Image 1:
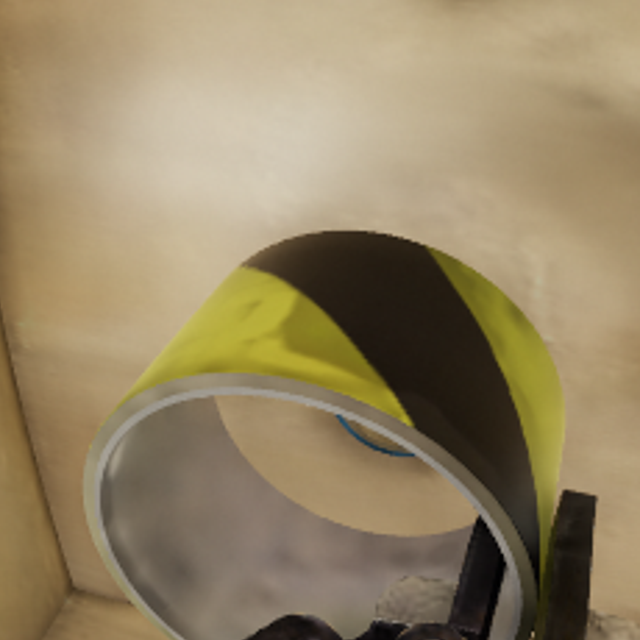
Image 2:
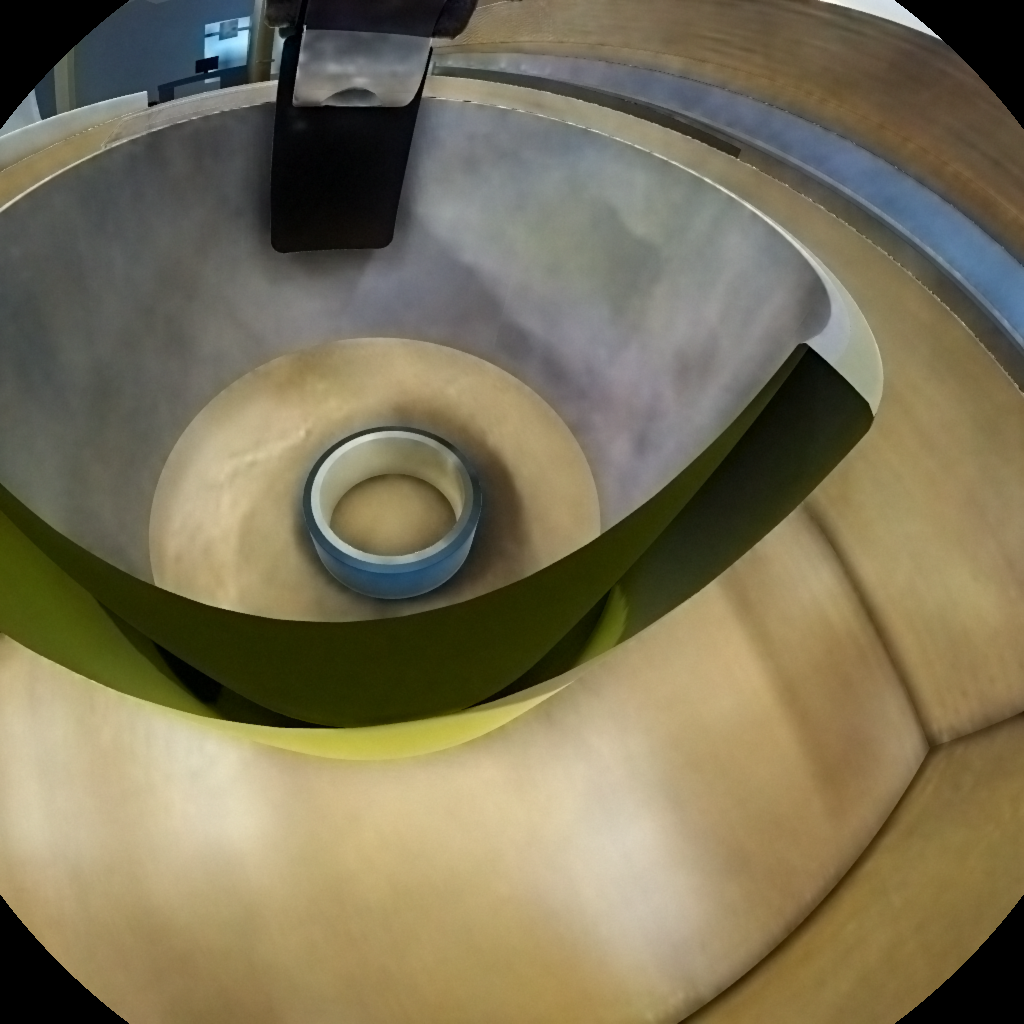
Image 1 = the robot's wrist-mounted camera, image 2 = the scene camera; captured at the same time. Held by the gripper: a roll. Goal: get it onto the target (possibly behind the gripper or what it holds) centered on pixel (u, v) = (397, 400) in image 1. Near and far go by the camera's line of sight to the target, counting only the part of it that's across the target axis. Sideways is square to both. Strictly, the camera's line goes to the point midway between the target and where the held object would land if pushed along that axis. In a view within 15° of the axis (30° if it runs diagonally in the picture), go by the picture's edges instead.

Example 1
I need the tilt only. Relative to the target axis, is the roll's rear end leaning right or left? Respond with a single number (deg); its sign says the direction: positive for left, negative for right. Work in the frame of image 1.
0
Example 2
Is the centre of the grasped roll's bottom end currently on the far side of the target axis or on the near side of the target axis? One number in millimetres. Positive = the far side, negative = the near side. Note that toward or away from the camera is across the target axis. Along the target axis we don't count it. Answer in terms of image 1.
-3.2
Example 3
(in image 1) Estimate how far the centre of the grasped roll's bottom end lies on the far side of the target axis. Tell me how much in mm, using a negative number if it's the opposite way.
-3.2
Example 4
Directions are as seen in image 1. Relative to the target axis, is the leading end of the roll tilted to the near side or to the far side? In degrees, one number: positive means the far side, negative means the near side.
0
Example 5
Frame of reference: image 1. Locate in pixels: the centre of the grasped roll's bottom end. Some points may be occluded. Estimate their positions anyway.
(371, 407)
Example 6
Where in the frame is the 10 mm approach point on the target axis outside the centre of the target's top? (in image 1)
(387, 424)
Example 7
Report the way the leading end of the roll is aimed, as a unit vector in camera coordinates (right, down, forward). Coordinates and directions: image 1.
[0.18, -0.55, 0.81]
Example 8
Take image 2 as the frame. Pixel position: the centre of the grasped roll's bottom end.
(369, 475)
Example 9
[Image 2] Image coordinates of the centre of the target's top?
(391, 490)
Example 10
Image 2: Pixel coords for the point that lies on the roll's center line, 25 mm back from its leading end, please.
(362, 349)
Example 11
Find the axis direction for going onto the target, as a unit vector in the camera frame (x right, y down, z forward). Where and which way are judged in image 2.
[-0.20, 0.55, 0.81]
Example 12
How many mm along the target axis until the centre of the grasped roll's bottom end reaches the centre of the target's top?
10.6 mm
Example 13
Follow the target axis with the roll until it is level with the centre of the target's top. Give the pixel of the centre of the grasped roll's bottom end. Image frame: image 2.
(372, 511)
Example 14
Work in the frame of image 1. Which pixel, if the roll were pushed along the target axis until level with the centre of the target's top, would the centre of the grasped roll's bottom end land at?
(383, 381)
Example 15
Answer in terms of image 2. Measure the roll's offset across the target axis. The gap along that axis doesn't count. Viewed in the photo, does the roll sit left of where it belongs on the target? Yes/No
Yes
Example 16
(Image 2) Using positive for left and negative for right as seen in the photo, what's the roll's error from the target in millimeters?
+3.7 mm
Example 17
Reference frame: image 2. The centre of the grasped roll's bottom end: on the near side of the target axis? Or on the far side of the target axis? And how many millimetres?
4.4 mm to the near side
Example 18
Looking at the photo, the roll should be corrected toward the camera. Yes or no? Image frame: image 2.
No
